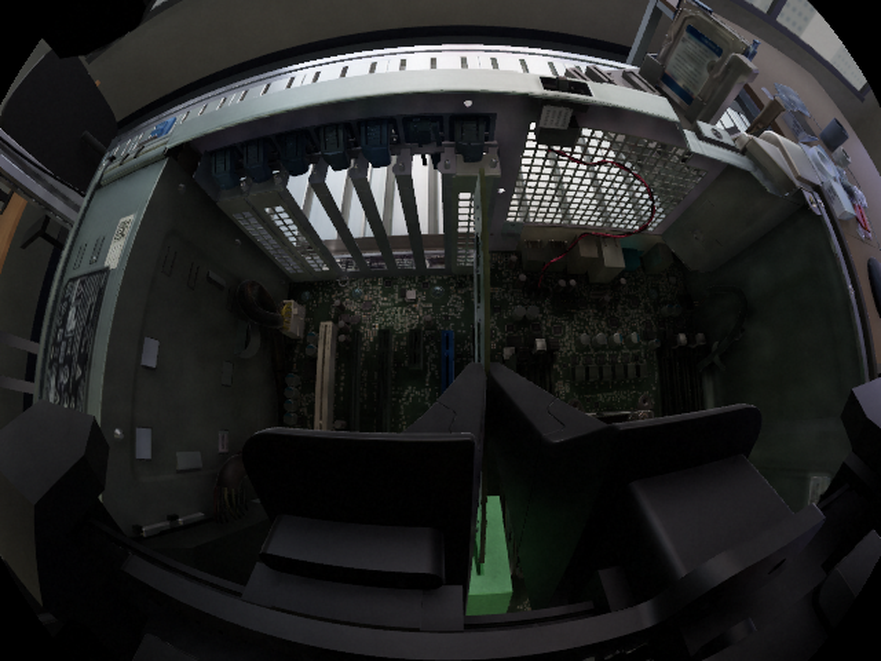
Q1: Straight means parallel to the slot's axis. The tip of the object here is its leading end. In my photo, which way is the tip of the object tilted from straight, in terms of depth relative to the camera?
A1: Toward the camera

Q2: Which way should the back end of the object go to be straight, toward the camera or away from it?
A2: Toward the camera, by 15.6°.

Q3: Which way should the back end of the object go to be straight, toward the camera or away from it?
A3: Toward the camera, by 15.6°.

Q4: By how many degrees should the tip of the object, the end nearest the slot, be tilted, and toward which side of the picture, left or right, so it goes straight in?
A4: 2.1° to the left

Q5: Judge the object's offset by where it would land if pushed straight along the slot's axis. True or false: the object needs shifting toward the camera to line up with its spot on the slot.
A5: False

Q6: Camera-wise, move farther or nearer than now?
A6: Farther
